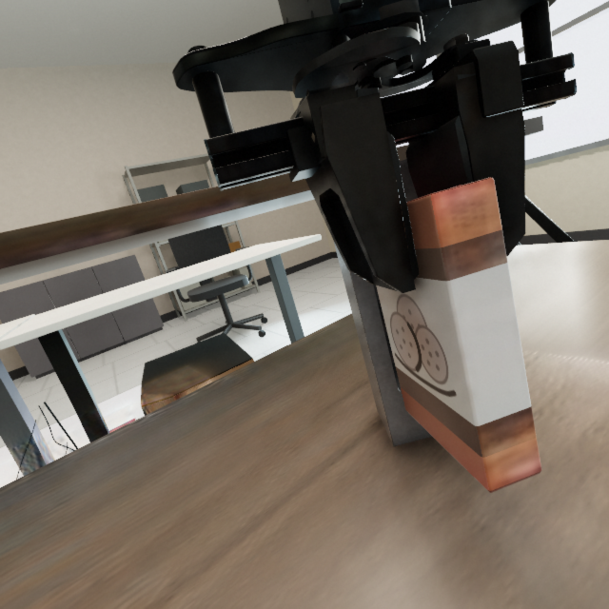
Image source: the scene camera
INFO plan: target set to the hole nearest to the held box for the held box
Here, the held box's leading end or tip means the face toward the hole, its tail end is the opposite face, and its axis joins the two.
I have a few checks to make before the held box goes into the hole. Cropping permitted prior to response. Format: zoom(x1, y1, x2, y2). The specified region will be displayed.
zoom(180, 150, 560, 530)
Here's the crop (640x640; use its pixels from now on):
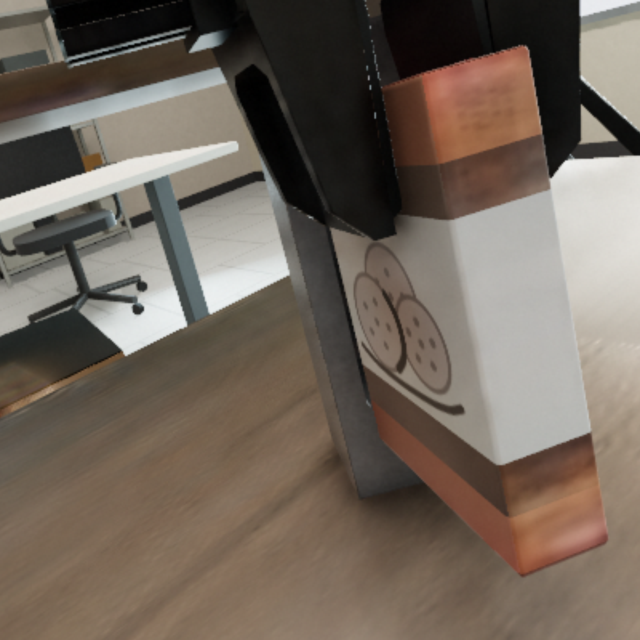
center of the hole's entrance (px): x=369, y=263
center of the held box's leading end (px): x=376, y=276
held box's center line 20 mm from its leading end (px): x=424, y=295
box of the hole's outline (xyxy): [299, 95, 430, 409]
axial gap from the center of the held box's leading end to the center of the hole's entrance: 14 mm
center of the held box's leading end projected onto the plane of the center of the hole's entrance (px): x=356, y=260
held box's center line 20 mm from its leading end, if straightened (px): x=411, y=307

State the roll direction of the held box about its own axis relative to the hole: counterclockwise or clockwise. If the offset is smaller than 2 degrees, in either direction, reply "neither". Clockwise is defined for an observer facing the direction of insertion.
neither

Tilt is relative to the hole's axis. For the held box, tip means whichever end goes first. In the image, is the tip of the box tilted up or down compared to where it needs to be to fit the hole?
down

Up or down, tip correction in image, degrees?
Up 6°

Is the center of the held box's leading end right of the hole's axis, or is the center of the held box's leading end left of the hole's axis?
left
